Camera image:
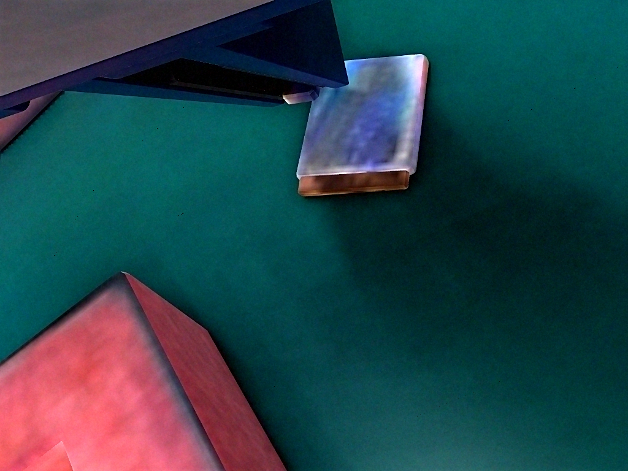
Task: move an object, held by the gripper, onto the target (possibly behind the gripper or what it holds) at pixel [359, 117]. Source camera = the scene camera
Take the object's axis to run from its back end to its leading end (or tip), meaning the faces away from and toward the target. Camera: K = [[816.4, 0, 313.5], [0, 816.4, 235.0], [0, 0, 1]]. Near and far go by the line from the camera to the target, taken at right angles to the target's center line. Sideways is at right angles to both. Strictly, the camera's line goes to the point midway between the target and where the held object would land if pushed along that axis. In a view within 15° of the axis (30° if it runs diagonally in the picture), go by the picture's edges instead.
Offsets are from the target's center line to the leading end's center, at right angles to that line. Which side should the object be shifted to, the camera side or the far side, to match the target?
The camera side, 7 mm.

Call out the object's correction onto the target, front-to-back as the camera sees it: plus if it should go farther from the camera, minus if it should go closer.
-7 mm

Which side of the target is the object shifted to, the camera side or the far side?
The far side, 7 mm.

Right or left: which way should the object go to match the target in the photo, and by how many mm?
Right, 6 mm

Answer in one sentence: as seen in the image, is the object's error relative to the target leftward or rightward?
Its error is leftward.

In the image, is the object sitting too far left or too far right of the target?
Left

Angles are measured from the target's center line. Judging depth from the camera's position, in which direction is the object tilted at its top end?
Away from the camera's position

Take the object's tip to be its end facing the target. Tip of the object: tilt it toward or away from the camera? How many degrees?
Away, 3°

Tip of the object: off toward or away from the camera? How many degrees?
Toward, 3°
